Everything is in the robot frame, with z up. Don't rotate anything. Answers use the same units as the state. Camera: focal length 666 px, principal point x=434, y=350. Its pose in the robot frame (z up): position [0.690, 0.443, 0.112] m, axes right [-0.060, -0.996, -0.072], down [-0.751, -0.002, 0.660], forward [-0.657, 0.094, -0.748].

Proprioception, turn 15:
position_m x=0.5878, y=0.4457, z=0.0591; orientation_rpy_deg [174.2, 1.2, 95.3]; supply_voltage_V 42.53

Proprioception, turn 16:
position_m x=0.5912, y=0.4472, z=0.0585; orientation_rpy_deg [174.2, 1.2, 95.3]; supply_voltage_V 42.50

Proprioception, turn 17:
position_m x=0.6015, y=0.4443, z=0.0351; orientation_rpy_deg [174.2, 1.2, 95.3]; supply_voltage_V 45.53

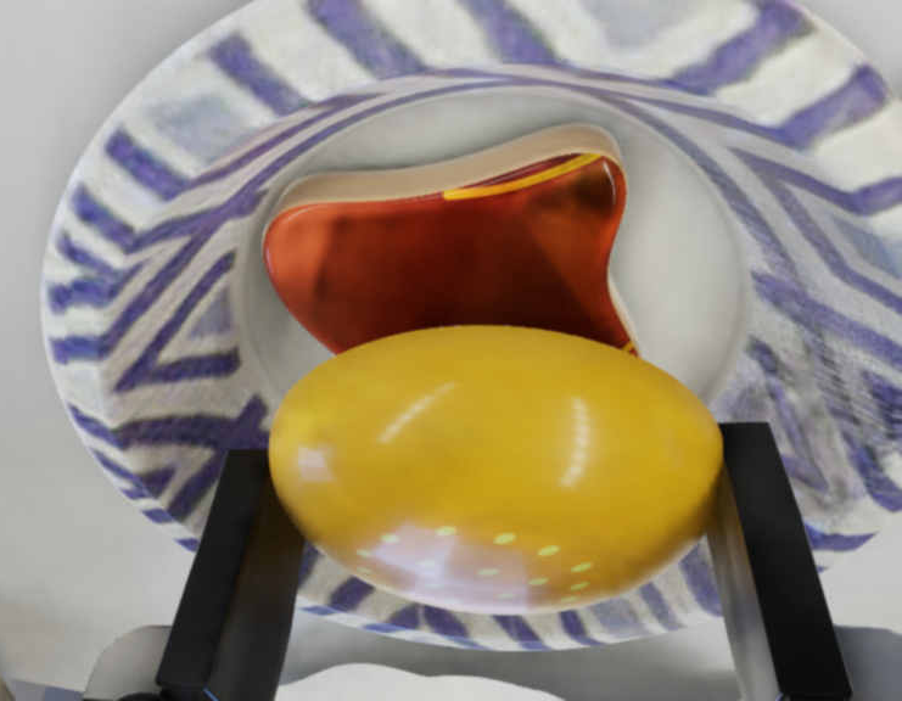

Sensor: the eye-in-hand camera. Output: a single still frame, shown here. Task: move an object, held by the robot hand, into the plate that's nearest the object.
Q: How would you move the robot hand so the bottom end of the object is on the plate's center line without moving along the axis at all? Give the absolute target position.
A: x=0.6001, y=0.4449, z=0.0351

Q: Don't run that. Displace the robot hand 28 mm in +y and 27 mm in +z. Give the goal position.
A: x=0.6015, y=0.4723, z=0.0621

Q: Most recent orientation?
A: [174.2, 1.2, 95.3]
